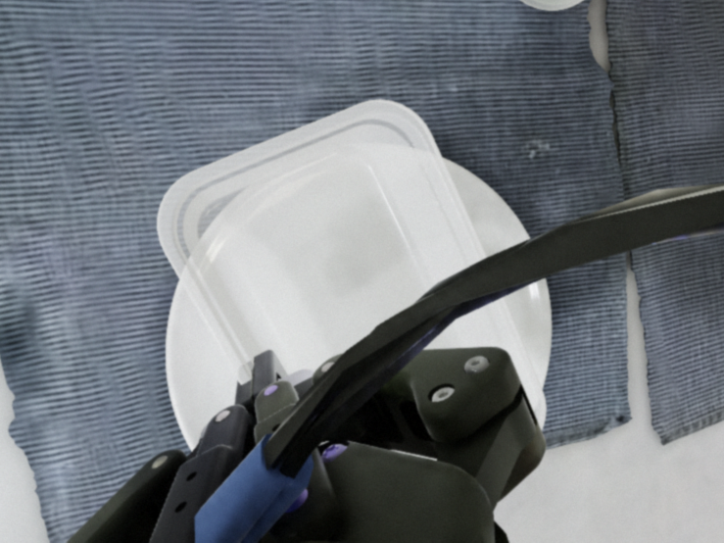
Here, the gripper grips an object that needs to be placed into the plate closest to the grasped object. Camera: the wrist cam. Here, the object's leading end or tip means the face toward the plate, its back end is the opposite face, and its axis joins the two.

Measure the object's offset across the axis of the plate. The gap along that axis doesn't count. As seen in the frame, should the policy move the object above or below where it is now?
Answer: Below

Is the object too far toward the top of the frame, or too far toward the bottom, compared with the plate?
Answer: Too far toward the top

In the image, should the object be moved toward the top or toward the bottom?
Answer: Bottom

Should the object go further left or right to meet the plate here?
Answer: right
